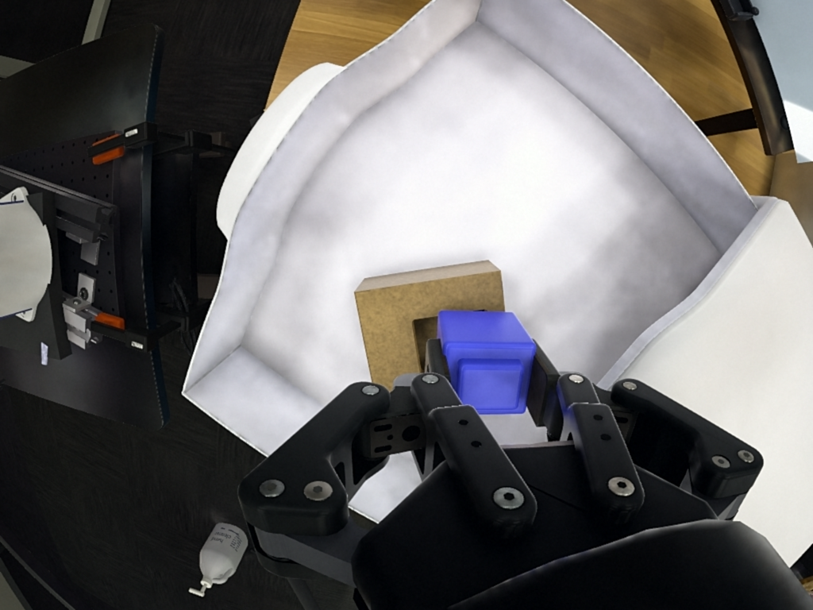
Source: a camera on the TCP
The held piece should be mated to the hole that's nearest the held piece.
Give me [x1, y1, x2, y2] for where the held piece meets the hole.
[330, 250, 560, 480]
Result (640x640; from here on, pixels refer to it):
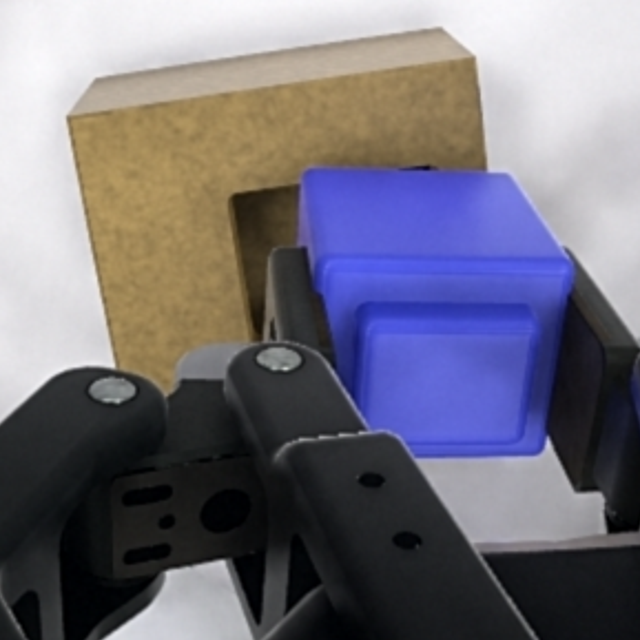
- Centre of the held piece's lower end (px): [401, 255]
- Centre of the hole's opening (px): [344, 268]
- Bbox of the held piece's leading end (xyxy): [292, 164, 513, 339]
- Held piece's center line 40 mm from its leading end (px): [439, 369]
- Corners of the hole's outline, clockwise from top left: [225, 194], [439, 163], [457, 338], [253, 368]
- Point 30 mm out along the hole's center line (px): [359, 337]
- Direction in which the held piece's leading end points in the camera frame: [0.02, -0.31, 0.95]
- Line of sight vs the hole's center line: 21 degrees
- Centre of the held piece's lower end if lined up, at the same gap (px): [346, 275]
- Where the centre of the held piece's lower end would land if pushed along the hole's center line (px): [399, 249]
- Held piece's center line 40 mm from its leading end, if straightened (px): [437, 352]
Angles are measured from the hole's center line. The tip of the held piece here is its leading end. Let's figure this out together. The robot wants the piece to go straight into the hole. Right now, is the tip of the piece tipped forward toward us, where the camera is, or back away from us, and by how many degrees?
Forward toward us, 4 degrees.
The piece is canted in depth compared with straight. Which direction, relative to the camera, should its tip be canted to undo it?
Away from the camera
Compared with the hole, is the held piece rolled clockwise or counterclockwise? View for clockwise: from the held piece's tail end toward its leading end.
Clockwise
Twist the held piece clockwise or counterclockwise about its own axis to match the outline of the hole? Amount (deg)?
Counterclockwise, 10 degrees
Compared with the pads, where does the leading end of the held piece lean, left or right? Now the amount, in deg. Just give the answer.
Right, 1 degree
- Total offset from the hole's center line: 0.0100 m
